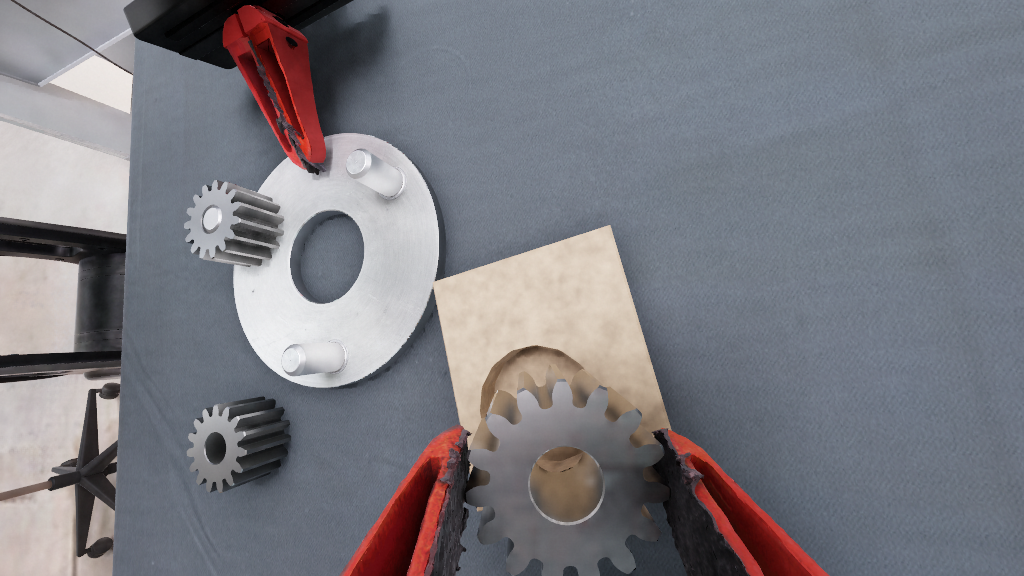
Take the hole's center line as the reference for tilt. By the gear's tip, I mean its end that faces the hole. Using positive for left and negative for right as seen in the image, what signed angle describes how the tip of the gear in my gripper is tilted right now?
17°
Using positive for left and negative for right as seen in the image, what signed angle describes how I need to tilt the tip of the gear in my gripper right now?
-17°
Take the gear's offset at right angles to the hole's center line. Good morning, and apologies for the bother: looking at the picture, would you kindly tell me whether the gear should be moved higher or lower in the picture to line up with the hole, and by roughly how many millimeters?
Higher, by 3.3 mm
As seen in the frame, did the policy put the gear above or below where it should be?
Below
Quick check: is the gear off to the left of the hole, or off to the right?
It's off to the right.
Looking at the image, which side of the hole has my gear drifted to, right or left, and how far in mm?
Right, 12.3 mm
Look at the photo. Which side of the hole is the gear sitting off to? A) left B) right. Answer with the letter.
B
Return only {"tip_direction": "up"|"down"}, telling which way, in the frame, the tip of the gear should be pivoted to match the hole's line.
{"tip_direction": "down"}
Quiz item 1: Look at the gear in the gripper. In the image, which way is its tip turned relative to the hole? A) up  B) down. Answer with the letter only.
A
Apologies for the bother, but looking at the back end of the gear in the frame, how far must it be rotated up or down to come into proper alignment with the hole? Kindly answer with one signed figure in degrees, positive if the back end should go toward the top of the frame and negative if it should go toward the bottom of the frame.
+2°
